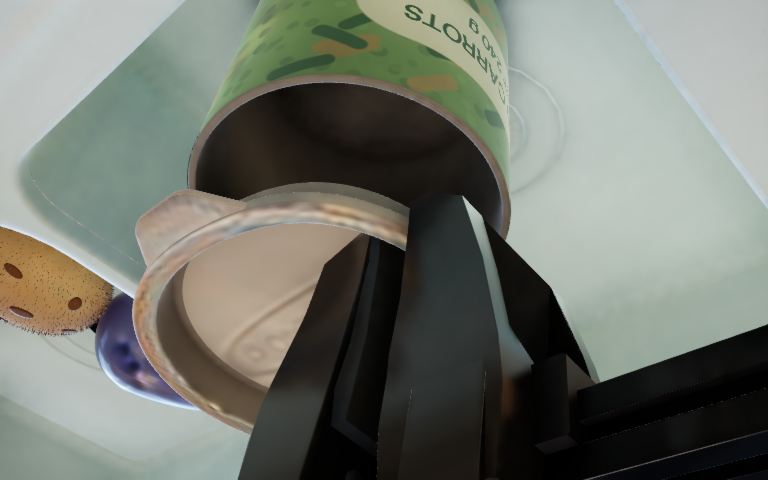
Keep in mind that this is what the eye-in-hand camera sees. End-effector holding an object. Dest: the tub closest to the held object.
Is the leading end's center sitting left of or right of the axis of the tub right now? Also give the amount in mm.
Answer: left, 0.5 mm

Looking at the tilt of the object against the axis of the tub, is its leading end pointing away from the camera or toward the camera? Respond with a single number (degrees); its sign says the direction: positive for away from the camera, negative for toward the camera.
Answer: 3.6

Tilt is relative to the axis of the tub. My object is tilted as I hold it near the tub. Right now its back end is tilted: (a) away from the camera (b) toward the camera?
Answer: b

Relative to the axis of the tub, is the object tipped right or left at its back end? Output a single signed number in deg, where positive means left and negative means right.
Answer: 0.8

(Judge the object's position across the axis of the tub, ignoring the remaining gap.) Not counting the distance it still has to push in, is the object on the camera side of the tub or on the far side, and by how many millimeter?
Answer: On the far side, 5.6 mm.

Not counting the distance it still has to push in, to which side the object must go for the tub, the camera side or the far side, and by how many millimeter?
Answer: To the camera side, 5.6 mm.

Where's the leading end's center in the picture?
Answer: (325, 306)

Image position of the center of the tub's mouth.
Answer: (347, 213)

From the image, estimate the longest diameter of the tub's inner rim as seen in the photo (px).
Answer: 307 px

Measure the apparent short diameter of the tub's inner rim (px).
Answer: 220 px

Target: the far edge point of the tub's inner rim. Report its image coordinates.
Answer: (327, 306)

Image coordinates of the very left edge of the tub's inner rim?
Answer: (194, 181)

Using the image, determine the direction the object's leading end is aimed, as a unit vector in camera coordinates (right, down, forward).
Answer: [0.11, -0.66, 0.74]

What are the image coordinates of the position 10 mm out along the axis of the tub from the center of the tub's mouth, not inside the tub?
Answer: (339, 250)

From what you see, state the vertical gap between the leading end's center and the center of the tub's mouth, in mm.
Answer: 19.0 mm

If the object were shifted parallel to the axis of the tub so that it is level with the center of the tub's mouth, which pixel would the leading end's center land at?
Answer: (340, 232)
